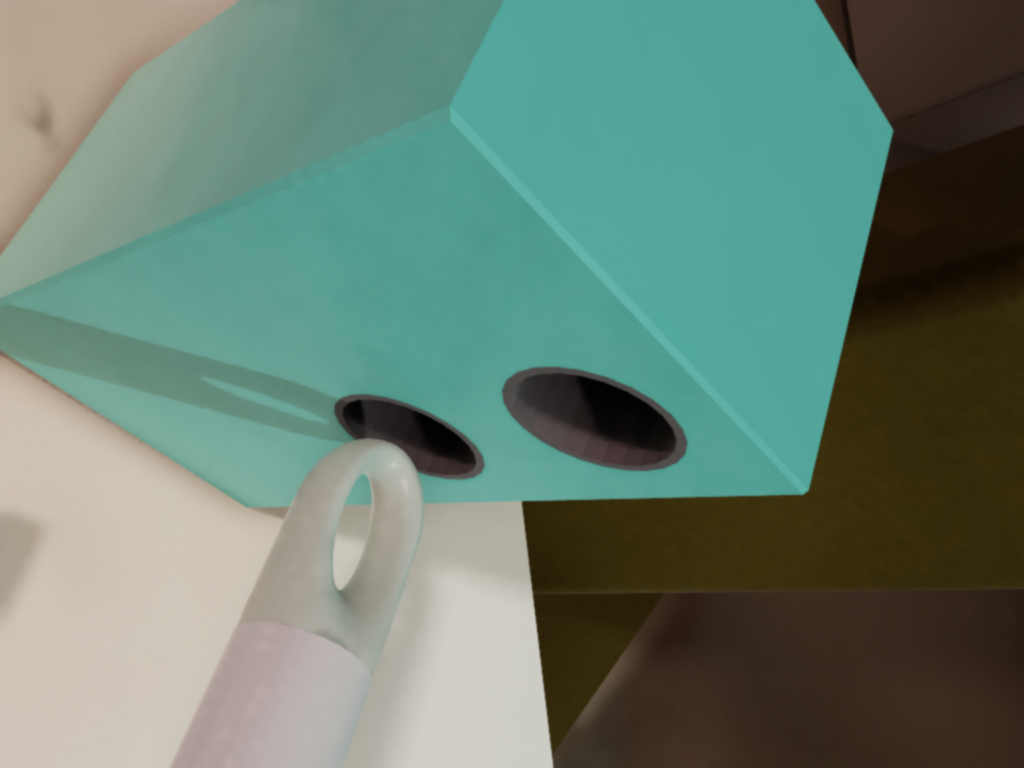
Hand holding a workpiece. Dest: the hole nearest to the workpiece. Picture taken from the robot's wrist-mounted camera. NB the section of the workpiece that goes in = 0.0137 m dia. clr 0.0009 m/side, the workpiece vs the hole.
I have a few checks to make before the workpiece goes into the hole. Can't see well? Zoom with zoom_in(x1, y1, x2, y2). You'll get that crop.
zoom_in(130, 198, 700, 768)
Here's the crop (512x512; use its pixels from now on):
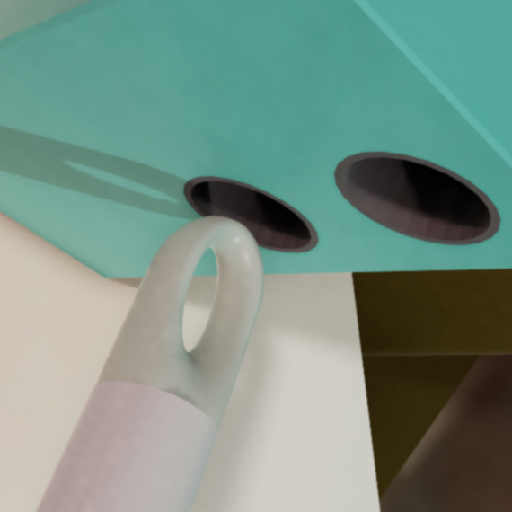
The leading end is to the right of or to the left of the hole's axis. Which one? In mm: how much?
1.8 mm left
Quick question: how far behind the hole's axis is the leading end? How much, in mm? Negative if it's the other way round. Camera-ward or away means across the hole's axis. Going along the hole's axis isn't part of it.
0.5
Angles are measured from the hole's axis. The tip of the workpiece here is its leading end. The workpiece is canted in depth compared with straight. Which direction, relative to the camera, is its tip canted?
Away from the camera
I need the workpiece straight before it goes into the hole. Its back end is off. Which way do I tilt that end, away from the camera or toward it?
Away from the camera.
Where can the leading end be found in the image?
(229, 225)
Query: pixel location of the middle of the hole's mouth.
(250, 216)
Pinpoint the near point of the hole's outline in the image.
(261, 193)
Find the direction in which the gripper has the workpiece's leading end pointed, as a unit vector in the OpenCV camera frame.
[0.23, -0.74, 0.63]
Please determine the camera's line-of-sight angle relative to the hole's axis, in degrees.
68
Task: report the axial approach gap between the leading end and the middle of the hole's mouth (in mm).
2.0
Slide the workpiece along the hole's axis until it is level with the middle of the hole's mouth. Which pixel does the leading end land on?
(236, 211)
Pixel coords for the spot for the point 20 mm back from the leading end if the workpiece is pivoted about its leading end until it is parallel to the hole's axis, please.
(158, 382)
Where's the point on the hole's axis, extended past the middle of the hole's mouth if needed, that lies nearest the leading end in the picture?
(244, 230)
